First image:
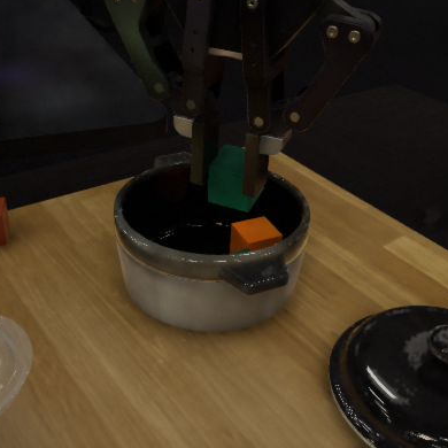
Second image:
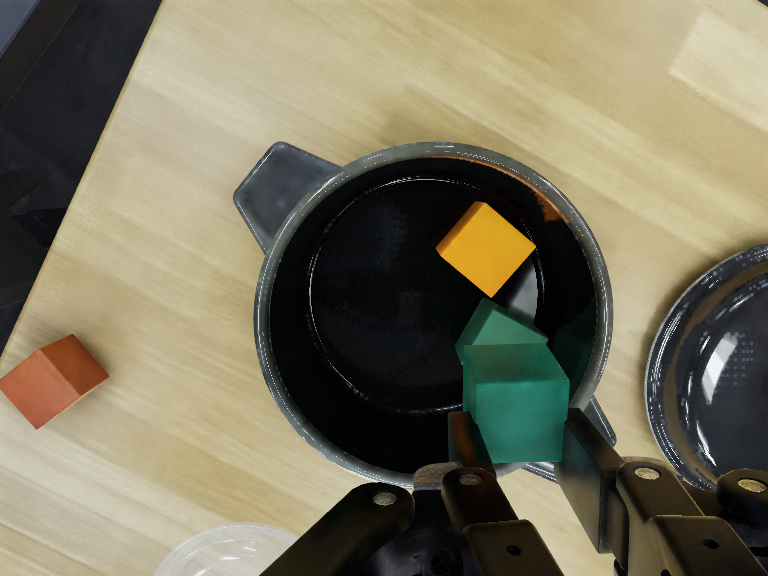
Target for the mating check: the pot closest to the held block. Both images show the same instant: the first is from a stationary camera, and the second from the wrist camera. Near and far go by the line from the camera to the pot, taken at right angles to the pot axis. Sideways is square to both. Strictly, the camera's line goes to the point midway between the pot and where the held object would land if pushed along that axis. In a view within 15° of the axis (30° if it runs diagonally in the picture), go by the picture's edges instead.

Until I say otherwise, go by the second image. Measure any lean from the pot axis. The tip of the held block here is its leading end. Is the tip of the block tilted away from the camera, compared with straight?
No

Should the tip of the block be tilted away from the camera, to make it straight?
Yes

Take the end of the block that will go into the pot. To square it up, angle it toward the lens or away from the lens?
Away from the lens

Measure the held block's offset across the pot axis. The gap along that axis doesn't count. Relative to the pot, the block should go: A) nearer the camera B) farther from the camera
A

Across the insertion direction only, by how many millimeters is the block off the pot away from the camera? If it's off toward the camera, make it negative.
+20 mm

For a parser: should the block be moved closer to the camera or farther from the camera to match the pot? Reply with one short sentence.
It should be moved closer to the camera.

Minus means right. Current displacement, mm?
-14 mm

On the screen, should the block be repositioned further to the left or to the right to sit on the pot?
It should be repositioned further to the left.
